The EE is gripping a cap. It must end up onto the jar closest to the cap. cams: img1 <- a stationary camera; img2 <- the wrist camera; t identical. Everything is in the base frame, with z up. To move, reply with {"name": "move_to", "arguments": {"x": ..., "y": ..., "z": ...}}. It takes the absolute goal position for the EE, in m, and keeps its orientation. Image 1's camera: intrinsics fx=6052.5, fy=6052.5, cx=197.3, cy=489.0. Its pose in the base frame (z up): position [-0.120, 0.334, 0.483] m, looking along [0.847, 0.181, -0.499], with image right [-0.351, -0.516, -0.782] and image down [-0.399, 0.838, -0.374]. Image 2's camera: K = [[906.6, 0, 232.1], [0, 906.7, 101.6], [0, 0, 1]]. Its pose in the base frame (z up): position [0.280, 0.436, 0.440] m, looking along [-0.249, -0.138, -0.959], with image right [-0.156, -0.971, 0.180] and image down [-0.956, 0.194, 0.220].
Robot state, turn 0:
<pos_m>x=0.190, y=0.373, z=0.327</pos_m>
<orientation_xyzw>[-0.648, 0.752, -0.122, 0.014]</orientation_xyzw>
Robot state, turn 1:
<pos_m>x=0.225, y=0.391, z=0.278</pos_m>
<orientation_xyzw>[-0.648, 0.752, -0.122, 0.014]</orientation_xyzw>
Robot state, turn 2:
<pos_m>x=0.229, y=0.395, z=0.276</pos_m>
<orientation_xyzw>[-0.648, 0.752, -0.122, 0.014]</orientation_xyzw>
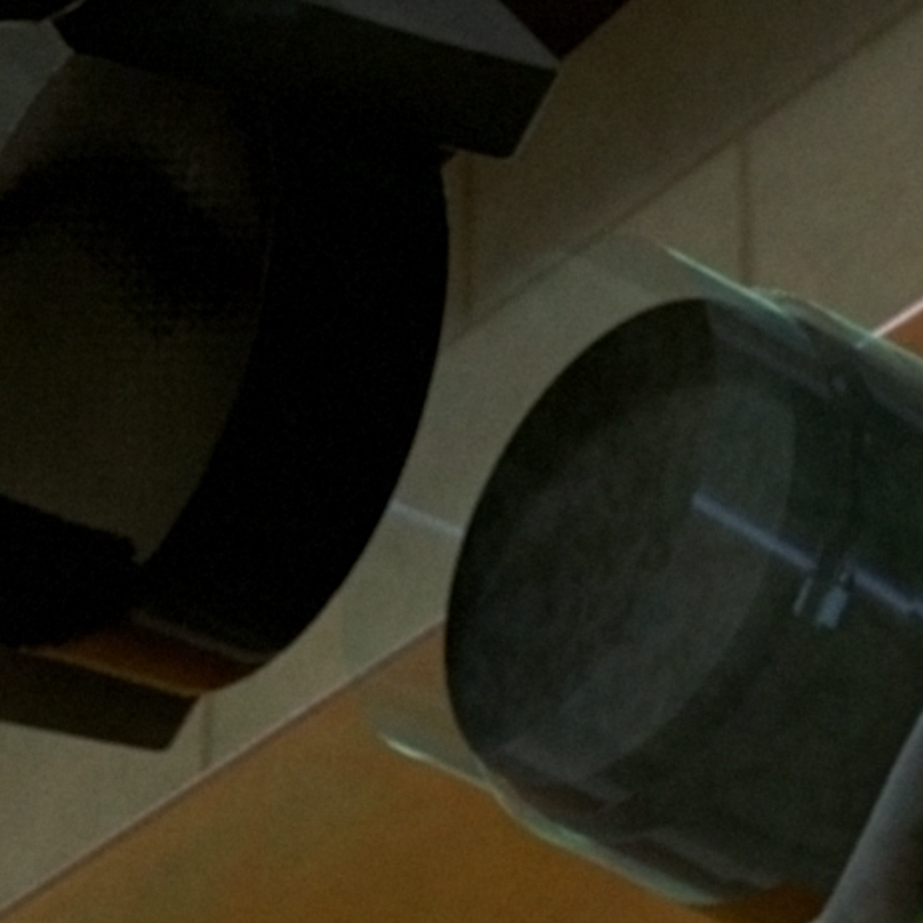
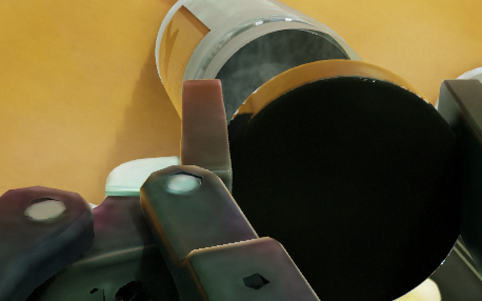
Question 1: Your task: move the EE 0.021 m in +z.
{"name": "move_to", "arguments": {"x": 0.229, "y": 0.395, "z": 0.297}}
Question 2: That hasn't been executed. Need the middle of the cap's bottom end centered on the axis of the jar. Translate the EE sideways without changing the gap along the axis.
{"name": "move_to", "arguments": {"x": 0.233, "y": 0.395, "z": 0.276}}
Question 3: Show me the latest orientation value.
[-0.648, 0.752, -0.122, 0.014]
